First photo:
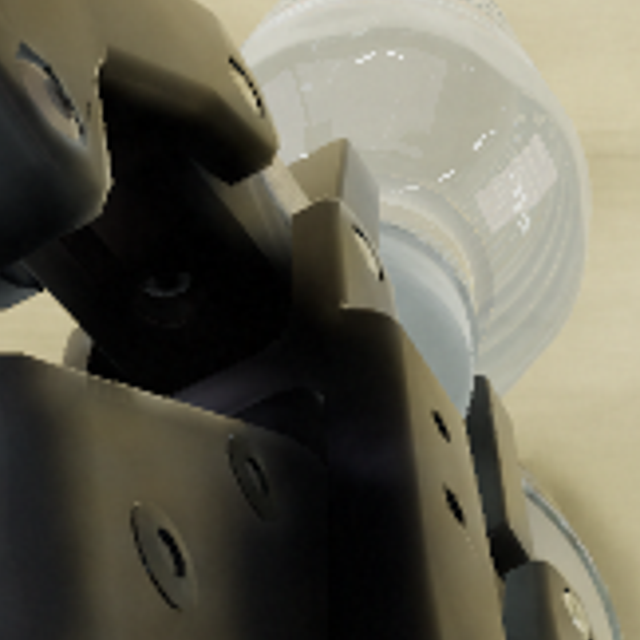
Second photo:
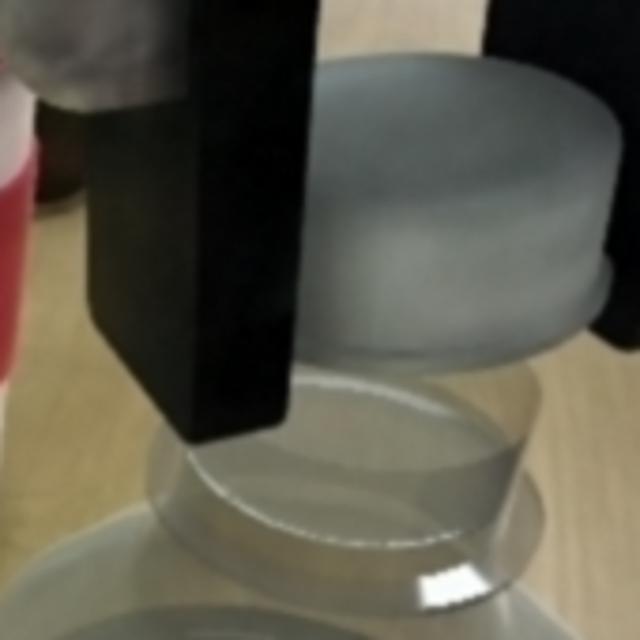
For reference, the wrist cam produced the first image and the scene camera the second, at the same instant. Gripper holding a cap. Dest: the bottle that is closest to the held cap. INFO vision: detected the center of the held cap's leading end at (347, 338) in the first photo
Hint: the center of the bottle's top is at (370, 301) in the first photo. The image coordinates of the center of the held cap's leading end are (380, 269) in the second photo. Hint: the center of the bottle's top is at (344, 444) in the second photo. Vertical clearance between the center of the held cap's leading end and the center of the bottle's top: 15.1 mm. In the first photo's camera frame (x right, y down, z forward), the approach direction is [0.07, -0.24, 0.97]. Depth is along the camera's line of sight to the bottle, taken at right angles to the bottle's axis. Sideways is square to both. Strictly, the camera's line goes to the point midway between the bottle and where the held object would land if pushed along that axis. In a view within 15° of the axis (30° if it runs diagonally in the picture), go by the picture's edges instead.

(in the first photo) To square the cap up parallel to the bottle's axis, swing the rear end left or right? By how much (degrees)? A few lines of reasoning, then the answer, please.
Leading end at (347, 338)
10 mm back along its center line: (345, 374)
If it were straight, that would be at (344, 367)
The difference has a component of 1.6 px right
At about 9.36 px/mm, that's 1.6 / 9.36 = 0.2 mm
Its rear end leans asin(0.2 / 10) = 1° that way, so its leading end points left
So: Left, 1°
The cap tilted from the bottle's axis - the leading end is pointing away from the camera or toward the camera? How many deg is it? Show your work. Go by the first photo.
If it were straight, the cap would be seen about 18° from end-on
It's seen about 23° from end-on
Its rear end leans 23 - 18 = 5° away from the camera, so its leading end points toward the camera
So: Toward, 5°
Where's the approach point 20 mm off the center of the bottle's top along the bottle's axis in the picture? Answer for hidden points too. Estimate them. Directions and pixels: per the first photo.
(366, 353)
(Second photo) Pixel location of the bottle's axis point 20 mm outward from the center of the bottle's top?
(391, 226)
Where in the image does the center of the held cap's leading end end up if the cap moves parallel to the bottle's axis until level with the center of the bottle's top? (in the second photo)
(346, 428)
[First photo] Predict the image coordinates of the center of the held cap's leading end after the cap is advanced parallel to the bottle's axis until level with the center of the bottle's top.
(351, 300)
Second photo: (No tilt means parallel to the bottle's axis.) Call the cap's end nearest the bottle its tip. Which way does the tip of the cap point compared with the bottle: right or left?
Right
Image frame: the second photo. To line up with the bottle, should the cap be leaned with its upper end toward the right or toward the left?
Its upper end should be leaned toward the right.
